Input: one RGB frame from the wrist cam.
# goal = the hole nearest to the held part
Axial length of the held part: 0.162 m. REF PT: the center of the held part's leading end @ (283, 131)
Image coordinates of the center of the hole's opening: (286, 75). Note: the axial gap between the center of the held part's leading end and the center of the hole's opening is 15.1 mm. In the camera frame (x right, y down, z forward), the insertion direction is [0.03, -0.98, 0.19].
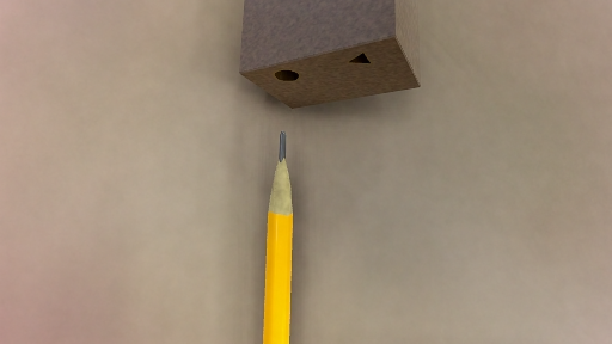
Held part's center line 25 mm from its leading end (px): (280, 210)
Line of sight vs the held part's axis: 73°
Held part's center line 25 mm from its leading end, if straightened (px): (279, 210)
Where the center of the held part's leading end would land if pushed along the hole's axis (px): (285, 86)

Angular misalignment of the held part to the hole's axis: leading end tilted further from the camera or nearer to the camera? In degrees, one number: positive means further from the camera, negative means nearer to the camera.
0

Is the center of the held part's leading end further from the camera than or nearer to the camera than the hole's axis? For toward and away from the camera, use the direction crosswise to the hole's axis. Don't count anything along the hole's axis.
Further

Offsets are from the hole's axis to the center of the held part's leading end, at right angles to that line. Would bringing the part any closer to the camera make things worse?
No
